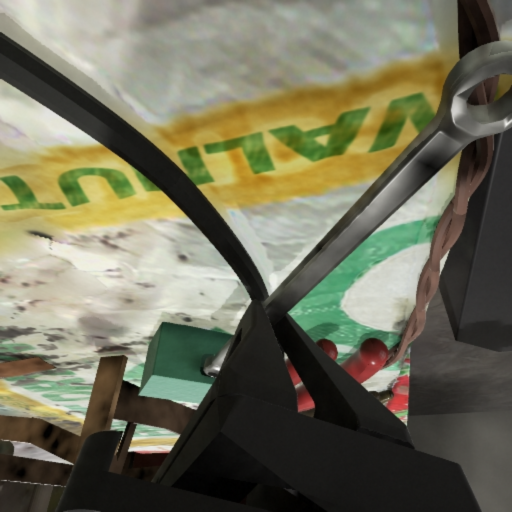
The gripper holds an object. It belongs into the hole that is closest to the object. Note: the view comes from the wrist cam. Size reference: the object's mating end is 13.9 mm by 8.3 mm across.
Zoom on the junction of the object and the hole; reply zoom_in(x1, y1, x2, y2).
zoom_in(150, 330, 250, 430)
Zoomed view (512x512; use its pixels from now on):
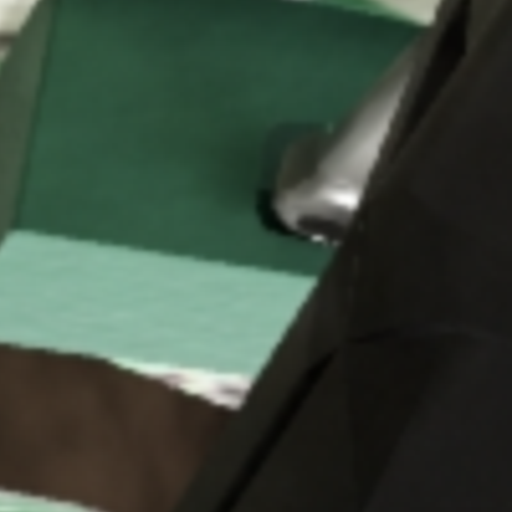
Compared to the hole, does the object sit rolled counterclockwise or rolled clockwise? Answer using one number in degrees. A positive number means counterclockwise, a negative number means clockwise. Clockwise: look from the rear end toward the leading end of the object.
-10
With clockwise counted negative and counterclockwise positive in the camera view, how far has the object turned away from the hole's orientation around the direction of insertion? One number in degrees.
-10°
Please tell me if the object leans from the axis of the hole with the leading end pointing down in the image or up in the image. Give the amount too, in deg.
Down, 1°
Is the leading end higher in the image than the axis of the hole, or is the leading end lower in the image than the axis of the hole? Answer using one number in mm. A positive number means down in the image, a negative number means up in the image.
3.9
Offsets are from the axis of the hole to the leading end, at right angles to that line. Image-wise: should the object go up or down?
Up
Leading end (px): (320,210)
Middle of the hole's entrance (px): (341,186)
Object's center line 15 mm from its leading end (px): (365,165)
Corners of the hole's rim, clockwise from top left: (267,114), (423,143), (415,259), (253,232)
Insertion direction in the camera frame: [-0.41, 0.53, 0.74]
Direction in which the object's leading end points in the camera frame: [-0.41, 0.54, 0.73]
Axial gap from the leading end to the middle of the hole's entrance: 2.6 mm
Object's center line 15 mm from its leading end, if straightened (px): (365,167)
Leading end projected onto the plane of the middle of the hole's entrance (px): (312,217)
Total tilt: 1°
